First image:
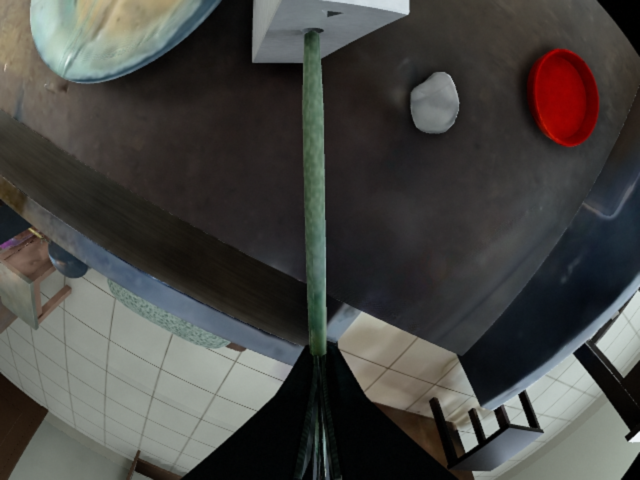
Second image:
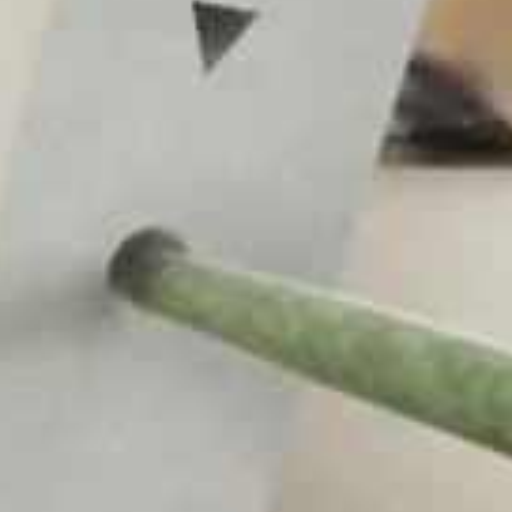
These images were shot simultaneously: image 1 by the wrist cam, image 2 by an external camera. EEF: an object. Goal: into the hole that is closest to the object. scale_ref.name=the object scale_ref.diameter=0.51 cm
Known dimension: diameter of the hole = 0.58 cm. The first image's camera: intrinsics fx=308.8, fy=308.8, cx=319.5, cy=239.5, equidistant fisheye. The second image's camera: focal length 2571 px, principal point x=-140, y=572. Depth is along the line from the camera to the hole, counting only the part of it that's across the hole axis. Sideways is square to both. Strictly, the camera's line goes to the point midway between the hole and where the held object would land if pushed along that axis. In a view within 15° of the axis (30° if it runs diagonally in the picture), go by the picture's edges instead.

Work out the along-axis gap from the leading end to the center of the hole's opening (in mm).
0.3 mm
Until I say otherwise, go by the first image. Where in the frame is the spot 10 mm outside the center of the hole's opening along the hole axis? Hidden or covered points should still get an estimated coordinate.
x=312, y=66
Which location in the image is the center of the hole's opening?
x=312, y=30
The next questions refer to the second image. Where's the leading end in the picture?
x=147, y=277
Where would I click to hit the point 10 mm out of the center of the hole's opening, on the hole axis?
x=226, y=325
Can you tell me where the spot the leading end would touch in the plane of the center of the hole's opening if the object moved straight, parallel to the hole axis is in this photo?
x=145, y=276
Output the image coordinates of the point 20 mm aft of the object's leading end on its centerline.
x=320, y=337
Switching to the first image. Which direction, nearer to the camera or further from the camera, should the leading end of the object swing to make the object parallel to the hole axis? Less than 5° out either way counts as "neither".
nearer
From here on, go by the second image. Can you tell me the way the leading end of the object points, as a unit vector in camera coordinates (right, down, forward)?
[-0.39, -0.27, 0.88]
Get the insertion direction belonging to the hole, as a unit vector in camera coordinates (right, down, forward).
[-0.37, -0.42, 0.83]
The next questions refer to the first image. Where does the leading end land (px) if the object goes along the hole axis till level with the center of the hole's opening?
x=311, y=30
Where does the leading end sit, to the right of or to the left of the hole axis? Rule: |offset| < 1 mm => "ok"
ok
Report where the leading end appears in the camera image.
x=311, y=31
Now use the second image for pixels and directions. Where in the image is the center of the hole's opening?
x=149, y=271
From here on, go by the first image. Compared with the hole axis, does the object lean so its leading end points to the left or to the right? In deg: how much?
left, 1°
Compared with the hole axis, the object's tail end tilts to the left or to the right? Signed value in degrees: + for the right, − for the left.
+1
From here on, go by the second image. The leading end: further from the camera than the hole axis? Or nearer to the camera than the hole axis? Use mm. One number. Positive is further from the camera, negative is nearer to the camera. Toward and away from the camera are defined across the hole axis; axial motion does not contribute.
0.0
